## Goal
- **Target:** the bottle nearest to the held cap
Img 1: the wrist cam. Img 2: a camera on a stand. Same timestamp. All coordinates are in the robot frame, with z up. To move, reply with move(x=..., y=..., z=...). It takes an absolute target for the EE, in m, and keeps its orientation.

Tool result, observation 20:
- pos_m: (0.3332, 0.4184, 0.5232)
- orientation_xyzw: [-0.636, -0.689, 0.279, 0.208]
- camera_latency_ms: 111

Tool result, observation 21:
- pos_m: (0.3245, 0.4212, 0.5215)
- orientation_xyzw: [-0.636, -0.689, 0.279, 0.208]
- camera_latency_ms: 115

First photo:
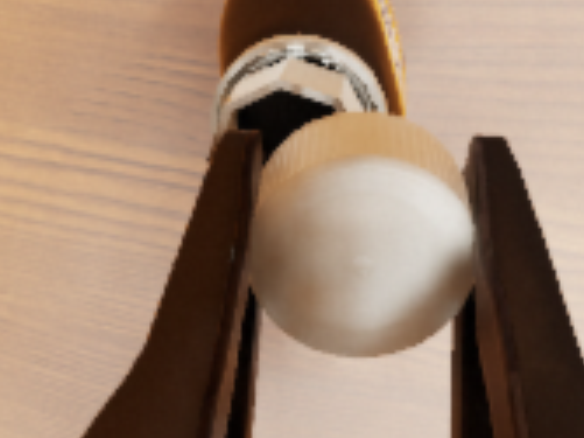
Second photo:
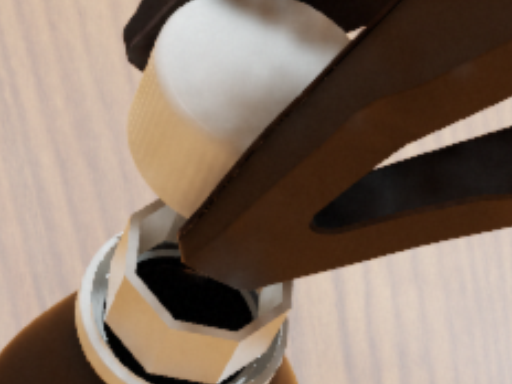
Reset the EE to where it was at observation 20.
move(x=0.3332, y=0.4184, z=0.5232)
